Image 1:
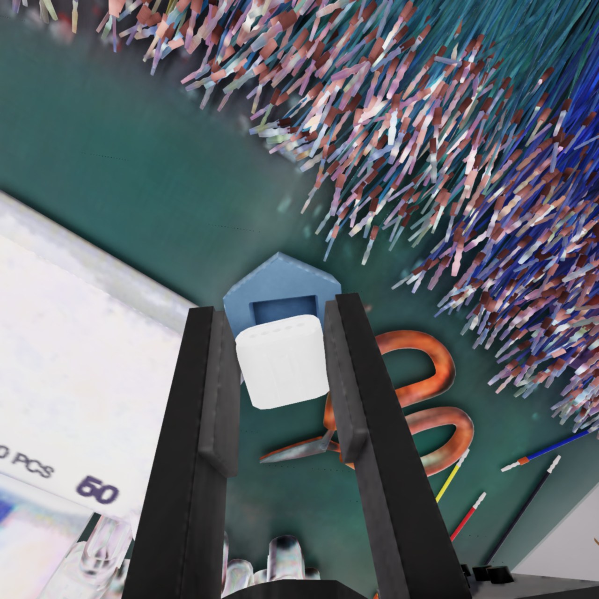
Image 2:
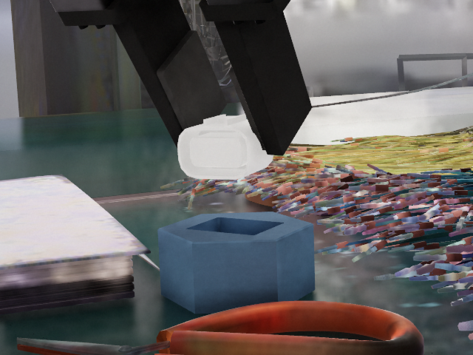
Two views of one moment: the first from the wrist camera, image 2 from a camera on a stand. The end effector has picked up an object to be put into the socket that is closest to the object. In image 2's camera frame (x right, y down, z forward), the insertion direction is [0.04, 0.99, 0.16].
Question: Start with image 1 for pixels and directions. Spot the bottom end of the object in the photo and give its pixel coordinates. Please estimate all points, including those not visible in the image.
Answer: [284, 347]
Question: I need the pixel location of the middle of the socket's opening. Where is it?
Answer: [286, 324]
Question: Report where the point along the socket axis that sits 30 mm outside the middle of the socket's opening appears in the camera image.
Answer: [287, 353]
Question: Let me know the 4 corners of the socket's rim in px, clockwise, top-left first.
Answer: [248, 302], [317, 294], [322, 344], [256, 352]
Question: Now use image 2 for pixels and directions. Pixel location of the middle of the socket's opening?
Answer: [235, 225]
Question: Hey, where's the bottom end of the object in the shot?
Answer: [227, 174]
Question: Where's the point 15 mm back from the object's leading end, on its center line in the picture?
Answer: [225, 134]
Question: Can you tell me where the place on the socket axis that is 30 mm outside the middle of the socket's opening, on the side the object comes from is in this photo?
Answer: [232, 147]
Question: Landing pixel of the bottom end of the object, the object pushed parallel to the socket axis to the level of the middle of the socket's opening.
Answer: [229, 226]
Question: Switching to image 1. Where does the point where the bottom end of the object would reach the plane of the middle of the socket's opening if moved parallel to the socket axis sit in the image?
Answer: [284, 328]
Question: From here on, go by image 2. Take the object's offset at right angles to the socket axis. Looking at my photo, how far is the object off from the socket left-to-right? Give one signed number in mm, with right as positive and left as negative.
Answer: -2 mm
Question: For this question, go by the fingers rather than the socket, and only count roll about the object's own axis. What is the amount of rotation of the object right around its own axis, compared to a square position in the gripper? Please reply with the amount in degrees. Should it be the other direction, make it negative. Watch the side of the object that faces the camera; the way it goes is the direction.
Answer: 8
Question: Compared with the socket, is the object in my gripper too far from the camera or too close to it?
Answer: It's too close to the camera.
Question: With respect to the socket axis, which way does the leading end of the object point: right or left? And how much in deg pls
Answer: 1 degree right
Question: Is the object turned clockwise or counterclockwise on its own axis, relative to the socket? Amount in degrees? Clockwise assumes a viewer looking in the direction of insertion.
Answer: 7 degrees counterclockwise
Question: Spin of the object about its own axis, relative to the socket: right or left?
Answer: Right
